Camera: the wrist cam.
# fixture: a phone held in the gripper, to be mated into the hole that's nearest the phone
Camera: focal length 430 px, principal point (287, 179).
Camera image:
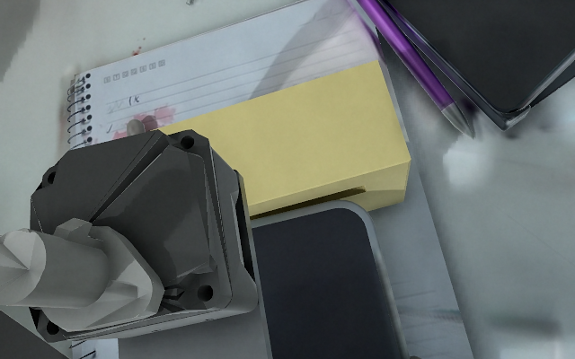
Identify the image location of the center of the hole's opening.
(280, 211)

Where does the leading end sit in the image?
(279, 215)

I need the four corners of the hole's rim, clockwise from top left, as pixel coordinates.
(193, 231), (365, 184), (366, 191), (204, 235)

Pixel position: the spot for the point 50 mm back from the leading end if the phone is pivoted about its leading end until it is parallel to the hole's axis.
(305, 331)

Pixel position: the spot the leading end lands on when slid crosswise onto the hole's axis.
(280, 215)

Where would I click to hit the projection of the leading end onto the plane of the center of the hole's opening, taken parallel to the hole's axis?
(279, 211)

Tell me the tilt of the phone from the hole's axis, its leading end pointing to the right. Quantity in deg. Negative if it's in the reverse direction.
1

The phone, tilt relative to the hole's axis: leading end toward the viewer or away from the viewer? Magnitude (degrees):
toward, 4°
